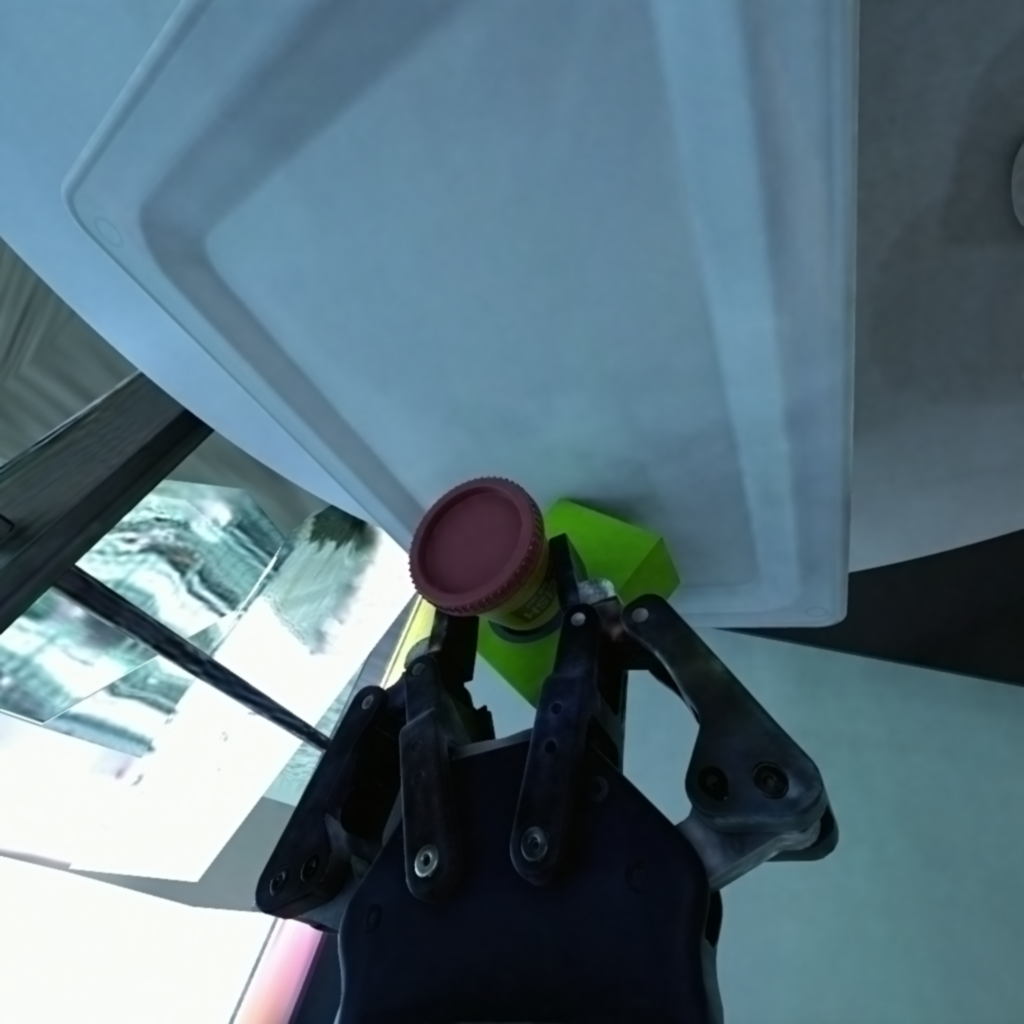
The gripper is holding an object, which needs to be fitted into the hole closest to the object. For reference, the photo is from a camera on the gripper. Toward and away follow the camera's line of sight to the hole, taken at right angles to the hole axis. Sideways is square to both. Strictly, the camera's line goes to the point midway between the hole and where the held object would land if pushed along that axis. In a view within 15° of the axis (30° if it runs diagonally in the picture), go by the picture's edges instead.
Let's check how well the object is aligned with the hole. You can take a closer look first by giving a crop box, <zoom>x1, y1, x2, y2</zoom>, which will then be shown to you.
<zoom>400, 430, 710, 740</zoom>
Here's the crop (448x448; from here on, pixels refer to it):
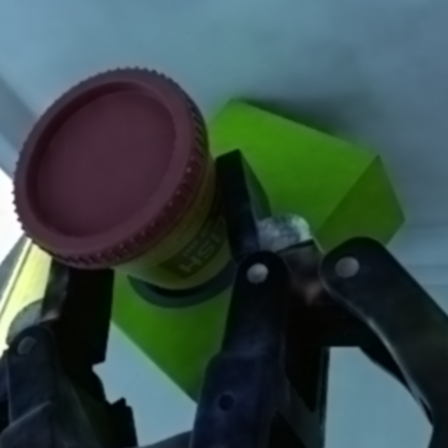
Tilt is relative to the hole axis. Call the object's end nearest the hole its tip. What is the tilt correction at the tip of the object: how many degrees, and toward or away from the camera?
11° toward the camera
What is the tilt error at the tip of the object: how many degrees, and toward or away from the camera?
11° away from the camera
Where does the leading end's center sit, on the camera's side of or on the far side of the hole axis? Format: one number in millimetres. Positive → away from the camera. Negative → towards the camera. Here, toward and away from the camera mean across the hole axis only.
-11
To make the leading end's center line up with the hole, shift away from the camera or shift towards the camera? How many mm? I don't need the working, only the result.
Away, 11 mm
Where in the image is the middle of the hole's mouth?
[190, 238]
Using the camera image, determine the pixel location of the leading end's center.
[184, 230]
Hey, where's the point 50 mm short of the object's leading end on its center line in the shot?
[99, 155]
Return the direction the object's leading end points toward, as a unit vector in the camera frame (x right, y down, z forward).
[0.44, 0.49, 0.75]
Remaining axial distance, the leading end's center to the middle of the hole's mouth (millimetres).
17 mm
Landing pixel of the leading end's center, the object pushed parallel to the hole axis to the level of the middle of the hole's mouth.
[207, 258]
